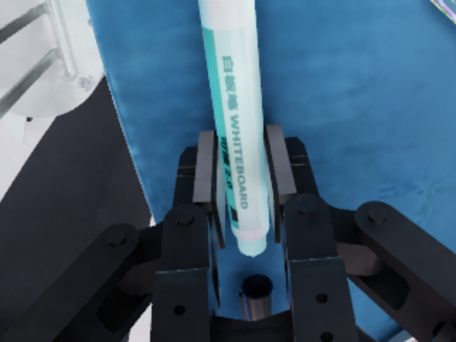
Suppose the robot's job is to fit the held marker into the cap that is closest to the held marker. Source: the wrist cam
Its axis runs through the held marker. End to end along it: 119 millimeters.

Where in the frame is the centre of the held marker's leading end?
[253, 255]
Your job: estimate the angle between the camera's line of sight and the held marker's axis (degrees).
36.7 degrees
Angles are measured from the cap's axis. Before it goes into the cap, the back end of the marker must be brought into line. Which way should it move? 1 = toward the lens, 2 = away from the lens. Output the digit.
2
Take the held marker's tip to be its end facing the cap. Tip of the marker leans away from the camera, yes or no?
Yes
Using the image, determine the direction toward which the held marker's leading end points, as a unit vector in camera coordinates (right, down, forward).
[0.09, 0.83, 0.54]
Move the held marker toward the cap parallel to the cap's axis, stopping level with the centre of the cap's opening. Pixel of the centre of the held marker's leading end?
[257, 288]
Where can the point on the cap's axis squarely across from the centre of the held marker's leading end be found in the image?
[253, 252]
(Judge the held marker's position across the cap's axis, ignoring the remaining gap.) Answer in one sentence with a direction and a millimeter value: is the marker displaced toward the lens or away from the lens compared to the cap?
It is displaced 1.6 mm toward the lens.
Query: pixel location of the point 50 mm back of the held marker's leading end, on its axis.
[244, 174]
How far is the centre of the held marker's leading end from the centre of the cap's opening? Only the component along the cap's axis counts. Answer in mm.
27.6 mm
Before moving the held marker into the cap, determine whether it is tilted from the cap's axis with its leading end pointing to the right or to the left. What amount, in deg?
Left, 0.1 degrees
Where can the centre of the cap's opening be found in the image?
[256, 286]
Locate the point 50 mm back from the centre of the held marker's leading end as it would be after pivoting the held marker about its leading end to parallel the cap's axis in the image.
[243, 169]
